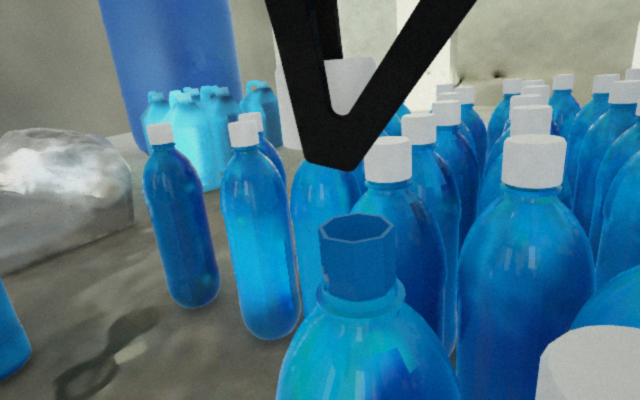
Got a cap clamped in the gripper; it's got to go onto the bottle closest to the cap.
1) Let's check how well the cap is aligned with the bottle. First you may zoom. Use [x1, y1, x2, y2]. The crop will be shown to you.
[170, 10, 470, 310]
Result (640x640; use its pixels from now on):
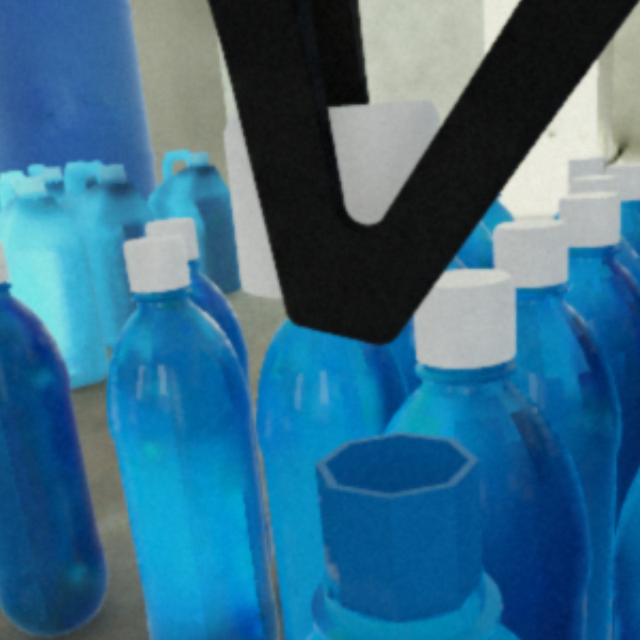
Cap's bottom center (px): (342, 276)
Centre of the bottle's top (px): (395, 461)
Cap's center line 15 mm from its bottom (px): (335, 174)
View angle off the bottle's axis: 66°
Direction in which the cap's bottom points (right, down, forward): [0.08, 0.94, 0.33]
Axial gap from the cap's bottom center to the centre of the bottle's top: 28.6 mm
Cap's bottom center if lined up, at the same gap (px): (383, 280)
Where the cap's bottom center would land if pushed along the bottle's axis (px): (356, 450)

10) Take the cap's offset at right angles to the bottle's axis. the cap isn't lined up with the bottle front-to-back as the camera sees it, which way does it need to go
forward, toward the camera
